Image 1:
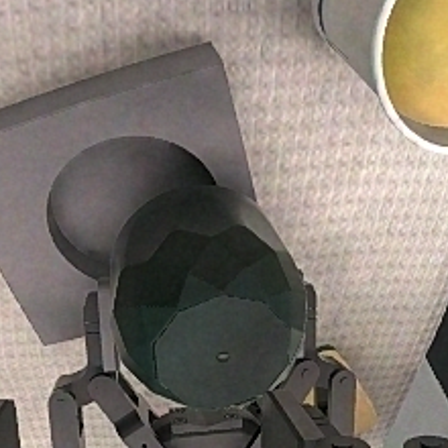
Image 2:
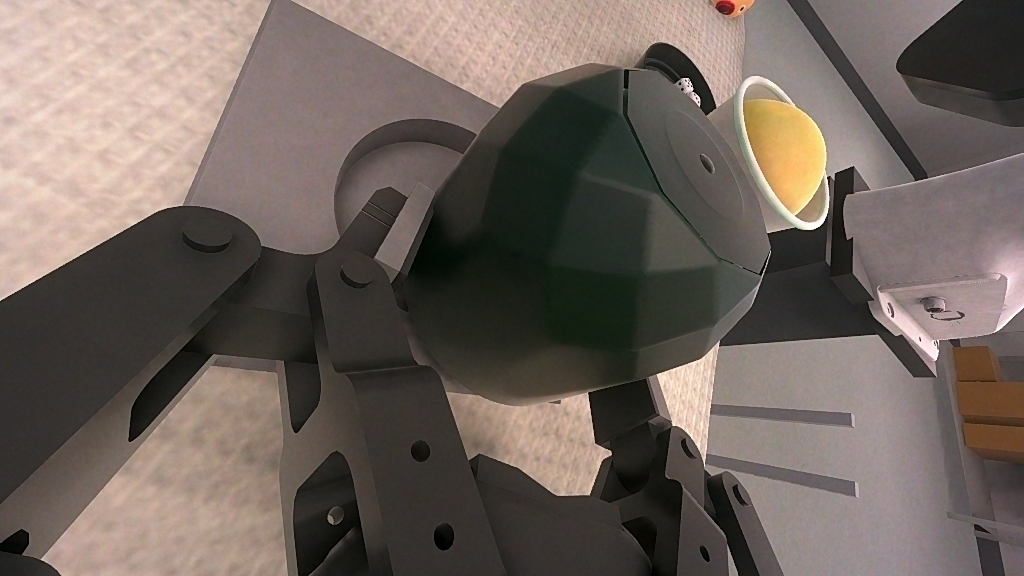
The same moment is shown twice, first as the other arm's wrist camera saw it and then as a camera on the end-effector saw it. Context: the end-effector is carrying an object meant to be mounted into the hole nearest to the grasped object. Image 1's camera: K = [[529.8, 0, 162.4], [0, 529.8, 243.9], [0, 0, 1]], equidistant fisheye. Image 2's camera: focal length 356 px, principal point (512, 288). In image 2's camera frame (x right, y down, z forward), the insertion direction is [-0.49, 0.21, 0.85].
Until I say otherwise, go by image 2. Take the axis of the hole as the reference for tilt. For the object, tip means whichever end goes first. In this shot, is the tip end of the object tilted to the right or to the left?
It's tilted to the left.

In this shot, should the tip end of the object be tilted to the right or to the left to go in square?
It should be tilted to the right.

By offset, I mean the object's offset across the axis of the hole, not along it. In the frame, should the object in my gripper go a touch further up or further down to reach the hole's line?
up

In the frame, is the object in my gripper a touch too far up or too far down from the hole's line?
down

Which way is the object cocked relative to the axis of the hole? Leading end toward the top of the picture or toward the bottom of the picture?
Down

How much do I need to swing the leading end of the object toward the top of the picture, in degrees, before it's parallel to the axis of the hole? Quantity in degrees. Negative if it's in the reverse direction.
10
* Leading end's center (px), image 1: (198, 268)
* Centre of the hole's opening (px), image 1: (134, 218)
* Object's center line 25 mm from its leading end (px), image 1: (205, 296)
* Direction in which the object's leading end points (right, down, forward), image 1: [-0.06, -0.40, 0.92]
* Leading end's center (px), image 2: (514, 287)
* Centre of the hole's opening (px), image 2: (453, 216)
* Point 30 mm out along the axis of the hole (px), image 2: (489, 177)
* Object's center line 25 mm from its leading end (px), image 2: (564, 254)
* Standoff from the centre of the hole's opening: 13.8 mm
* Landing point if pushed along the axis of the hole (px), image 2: (496, 295)
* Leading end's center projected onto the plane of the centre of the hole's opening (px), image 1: (195, 250)

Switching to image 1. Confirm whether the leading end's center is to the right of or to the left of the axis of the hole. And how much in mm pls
Right, 25.2 mm

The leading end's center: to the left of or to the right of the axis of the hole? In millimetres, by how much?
Right, 25.2 mm
